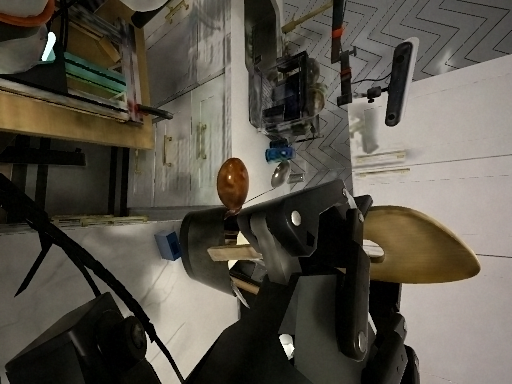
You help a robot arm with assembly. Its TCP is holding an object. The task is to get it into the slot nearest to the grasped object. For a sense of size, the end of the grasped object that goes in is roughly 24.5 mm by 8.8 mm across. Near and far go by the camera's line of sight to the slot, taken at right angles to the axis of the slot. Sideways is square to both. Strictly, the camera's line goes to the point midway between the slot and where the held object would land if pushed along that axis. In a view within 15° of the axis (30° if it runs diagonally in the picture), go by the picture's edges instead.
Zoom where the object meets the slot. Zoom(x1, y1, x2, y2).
zoom(140, 190, 260, 310)
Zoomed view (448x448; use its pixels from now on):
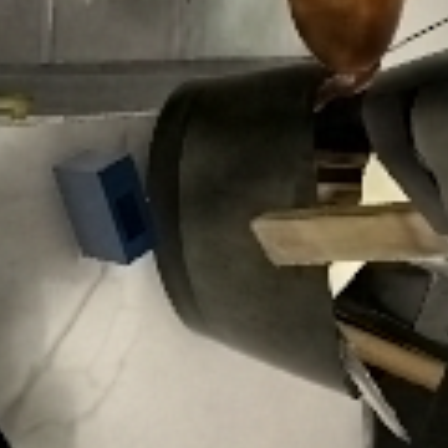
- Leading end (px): (267, 238)
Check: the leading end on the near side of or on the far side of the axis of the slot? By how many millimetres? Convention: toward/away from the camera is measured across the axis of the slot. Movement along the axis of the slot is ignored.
Hard to tell from this view: probably between 6 mm to the near side and 5 mm to the far side. I'd look again from closer, or from another side.
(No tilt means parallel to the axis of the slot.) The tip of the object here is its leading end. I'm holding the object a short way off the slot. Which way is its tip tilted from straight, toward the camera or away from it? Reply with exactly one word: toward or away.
away
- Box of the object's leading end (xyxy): [249, 213, 285, 263]
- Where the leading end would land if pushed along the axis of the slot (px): (130, 216)
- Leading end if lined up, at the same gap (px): (267, 238)
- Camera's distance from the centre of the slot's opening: 42.1 cm
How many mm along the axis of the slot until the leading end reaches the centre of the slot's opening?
Can't tell exactly from this far: probably 85 to 128 mm. A closer look would settle it.
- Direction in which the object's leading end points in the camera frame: [-0.64, 0.29, 0.71]
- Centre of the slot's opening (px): (130, 215)
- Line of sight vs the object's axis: 26 deg
